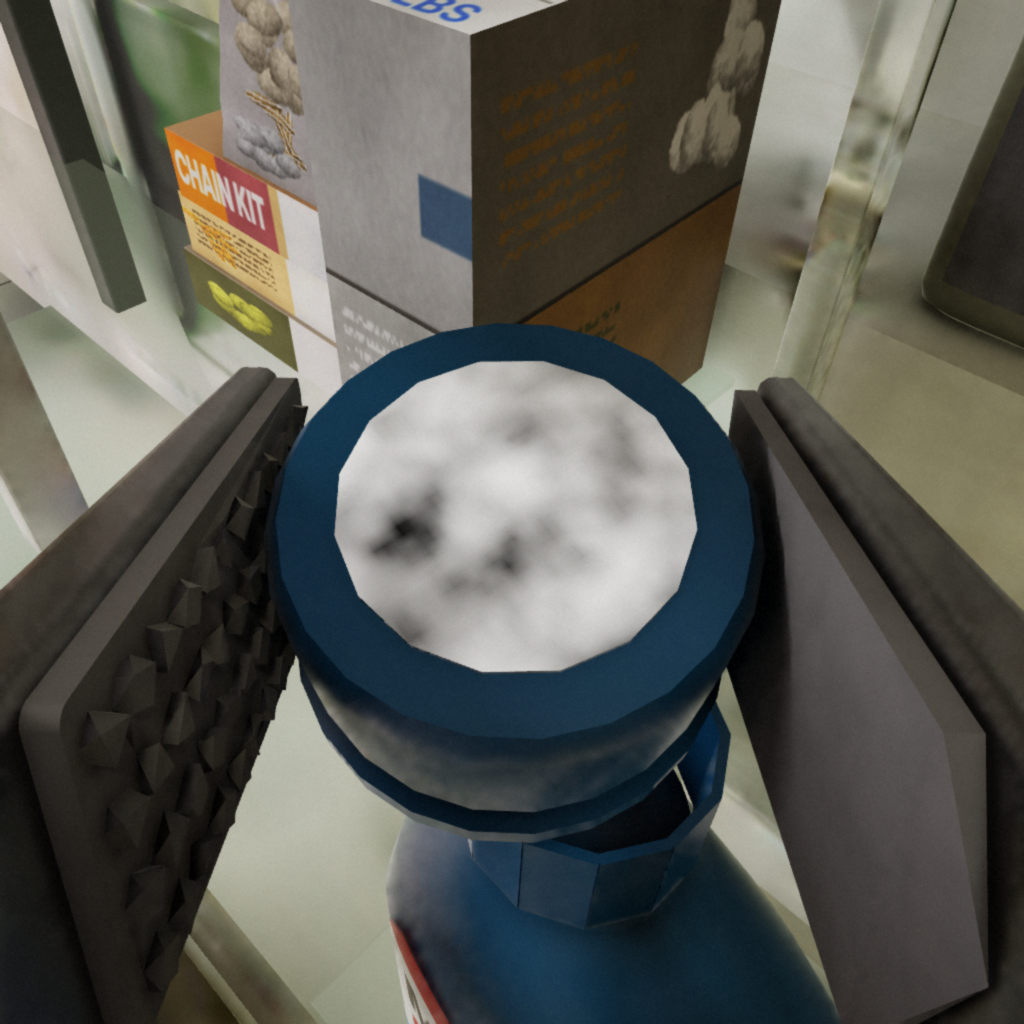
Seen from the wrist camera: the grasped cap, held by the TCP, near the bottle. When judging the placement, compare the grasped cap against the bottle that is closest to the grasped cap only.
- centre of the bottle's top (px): [593, 729]
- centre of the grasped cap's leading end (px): [511, 626]
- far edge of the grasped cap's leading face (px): [536, 455]
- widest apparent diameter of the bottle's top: 273 px
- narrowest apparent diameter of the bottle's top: 236 px
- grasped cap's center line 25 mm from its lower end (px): [515, 501]
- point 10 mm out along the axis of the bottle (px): [601, 687]
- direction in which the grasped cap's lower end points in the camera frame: [-0.01, 0.50, 0.87]
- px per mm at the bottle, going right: 7.6
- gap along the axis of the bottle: 31 mm
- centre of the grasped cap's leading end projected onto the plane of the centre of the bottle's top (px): [505, 777]

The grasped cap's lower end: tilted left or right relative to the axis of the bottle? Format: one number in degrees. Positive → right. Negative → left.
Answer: -1

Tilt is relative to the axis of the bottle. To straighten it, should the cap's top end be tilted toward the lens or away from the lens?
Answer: Away from the lens, 15 degrees.

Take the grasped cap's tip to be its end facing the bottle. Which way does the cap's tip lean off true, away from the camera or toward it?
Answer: Away

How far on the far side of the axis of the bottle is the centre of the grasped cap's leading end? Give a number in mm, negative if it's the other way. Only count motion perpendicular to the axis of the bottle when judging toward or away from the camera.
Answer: -8

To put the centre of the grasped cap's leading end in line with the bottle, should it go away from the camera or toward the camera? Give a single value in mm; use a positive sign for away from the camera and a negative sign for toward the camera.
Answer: 8
